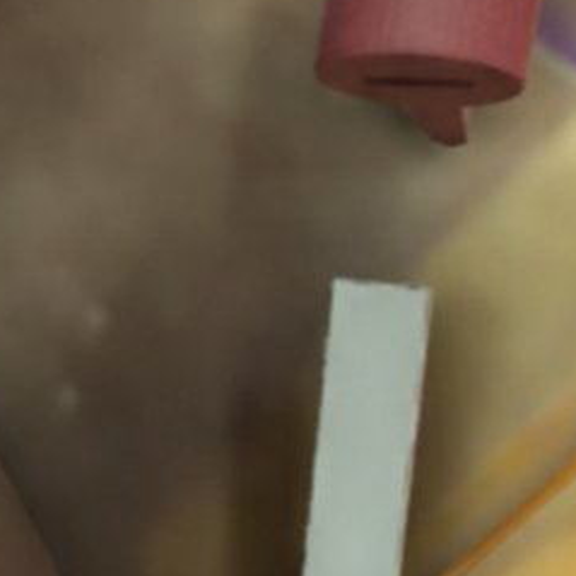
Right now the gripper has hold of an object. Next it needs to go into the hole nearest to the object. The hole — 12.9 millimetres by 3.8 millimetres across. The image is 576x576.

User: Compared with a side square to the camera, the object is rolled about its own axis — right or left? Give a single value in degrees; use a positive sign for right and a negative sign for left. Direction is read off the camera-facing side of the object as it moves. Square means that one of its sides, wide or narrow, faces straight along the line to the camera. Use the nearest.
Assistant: -12
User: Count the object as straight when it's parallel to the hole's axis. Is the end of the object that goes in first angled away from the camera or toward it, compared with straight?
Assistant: toward
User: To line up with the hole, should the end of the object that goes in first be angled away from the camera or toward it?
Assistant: away
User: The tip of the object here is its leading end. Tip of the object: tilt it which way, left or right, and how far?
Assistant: 3° to the right
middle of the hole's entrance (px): (416, 82)
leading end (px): (382, 282)
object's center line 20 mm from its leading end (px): (364, 444)
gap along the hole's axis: 25 mm
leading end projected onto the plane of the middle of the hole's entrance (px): (416, 77)
